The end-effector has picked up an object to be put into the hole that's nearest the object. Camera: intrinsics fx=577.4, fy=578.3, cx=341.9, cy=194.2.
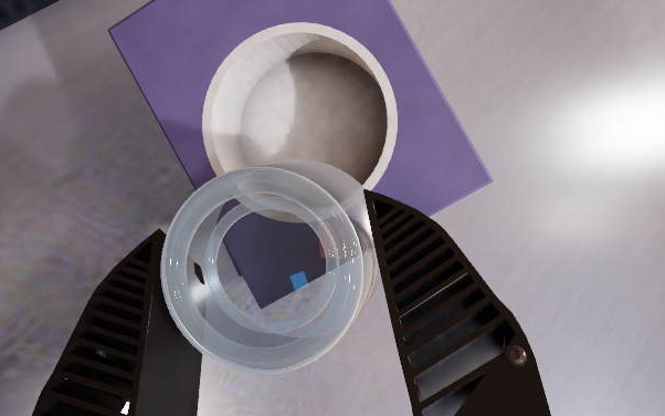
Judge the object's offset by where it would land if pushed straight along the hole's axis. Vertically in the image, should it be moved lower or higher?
Higher

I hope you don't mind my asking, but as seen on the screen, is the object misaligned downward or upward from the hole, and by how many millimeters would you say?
Downward, 35 mm

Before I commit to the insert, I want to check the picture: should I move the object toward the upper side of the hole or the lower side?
Move it toward the upper side in the picture.

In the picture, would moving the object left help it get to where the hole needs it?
Yes
